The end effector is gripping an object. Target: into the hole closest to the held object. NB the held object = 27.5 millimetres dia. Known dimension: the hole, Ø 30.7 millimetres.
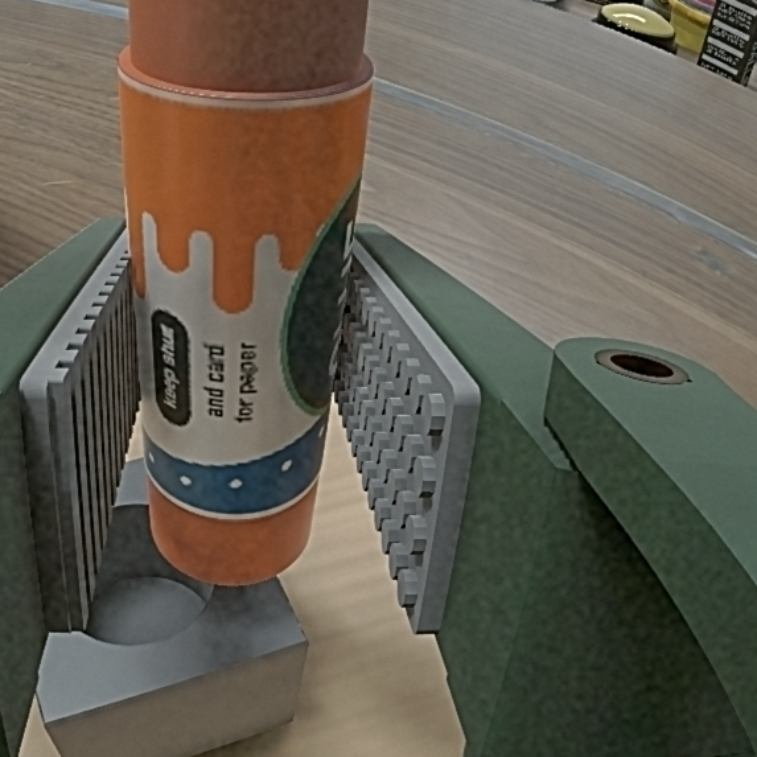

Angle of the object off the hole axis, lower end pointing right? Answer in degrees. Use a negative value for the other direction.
-1
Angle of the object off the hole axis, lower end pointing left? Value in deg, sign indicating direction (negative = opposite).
1
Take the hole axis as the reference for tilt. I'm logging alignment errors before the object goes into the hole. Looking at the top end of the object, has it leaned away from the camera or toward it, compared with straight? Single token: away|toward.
away
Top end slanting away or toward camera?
away
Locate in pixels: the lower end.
(231,520)
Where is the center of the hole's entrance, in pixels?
(132,570)
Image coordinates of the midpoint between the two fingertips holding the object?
(236,300)
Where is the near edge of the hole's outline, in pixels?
(136,645)
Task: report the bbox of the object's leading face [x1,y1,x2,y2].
[151, 462, 311, 586]
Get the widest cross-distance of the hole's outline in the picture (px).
166 px
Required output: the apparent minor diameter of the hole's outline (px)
140 px
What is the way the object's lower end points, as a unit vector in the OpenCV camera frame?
[-0.02, 0.66, 0.75]
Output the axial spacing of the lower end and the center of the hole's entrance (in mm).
14 mm
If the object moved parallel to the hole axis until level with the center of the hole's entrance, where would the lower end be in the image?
(230,565)
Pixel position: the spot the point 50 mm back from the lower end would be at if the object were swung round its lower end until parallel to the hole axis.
(234,283)
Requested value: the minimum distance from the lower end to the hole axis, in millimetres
18 mm
